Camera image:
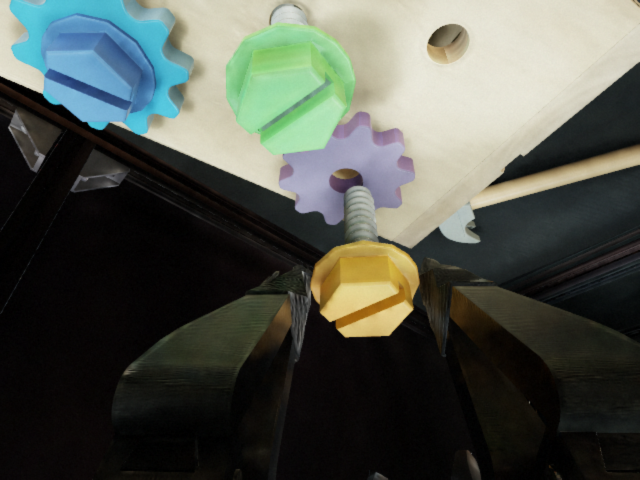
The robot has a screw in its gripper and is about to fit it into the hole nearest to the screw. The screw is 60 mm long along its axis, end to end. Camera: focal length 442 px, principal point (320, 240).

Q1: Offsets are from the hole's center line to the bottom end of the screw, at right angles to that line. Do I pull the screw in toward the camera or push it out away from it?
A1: Pull it in toward the camera, 3.6 mm.
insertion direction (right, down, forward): [0.03, -0.77, 0.64]
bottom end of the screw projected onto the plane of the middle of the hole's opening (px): (357, 187)
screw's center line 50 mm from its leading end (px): (363, 287)
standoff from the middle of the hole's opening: 4.9 mm
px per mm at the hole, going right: 2.5
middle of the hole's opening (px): (345, 181)
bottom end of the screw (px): (357, 196)
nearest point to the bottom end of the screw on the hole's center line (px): (346, 190)
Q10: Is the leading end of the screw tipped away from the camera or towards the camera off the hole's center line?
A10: away
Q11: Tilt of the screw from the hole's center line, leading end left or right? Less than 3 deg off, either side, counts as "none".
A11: none
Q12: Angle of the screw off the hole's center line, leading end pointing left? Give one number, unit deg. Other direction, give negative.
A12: 0.7
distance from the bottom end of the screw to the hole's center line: 5.7 mm
